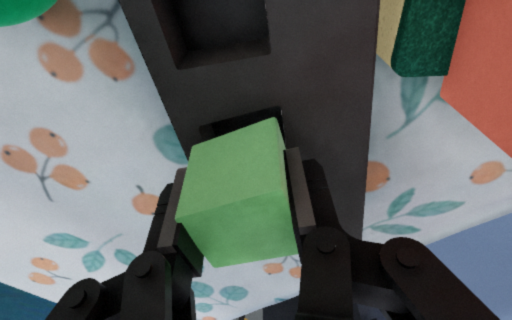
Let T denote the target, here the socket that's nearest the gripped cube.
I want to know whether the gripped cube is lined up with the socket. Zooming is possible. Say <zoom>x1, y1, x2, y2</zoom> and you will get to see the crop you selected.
<zoom>100, 100, 320, 320</zoom>
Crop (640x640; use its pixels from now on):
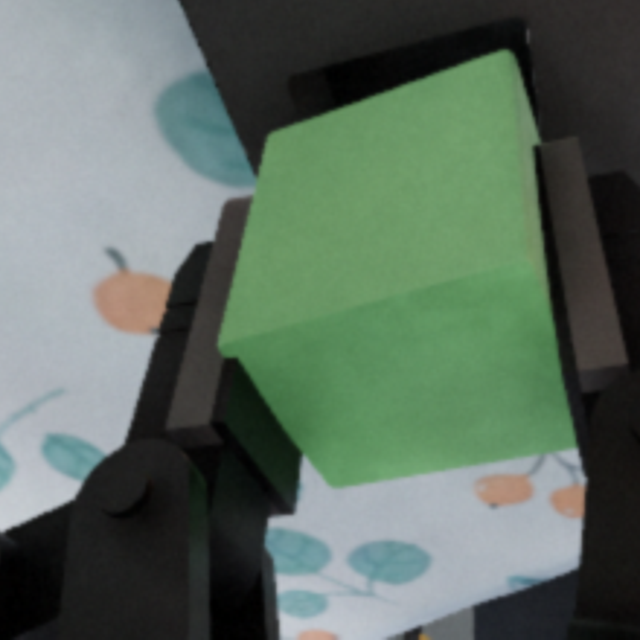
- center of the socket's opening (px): [425, 139]
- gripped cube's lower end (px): [422, 177]
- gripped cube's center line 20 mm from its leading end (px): [421, 275]
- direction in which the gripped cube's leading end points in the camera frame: [-0.02, -0.66, 0.75]
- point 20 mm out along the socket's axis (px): [422, 219]
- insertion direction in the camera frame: [-0.01, -0.62, 0.78]
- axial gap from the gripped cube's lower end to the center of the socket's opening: 12 mm
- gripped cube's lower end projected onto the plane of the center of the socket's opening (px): [424, 130]
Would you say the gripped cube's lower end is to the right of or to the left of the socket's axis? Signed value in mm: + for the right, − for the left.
0
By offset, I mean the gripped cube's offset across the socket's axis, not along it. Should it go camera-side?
No.
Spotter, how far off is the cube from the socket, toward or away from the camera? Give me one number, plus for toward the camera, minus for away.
+2 mm
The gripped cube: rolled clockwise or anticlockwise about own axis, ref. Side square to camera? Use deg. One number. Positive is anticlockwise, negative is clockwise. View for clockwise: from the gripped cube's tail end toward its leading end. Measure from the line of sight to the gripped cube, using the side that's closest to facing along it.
19
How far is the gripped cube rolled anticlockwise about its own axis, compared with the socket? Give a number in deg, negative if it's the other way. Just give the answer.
6
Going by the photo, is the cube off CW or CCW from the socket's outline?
It's off 6° CCW.
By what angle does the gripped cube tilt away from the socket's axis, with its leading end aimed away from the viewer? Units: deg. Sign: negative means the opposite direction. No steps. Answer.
-2
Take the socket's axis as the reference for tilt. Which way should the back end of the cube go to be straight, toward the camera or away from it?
Toward the camera, by 2°.
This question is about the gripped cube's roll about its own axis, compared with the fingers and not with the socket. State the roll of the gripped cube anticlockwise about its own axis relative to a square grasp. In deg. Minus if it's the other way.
5
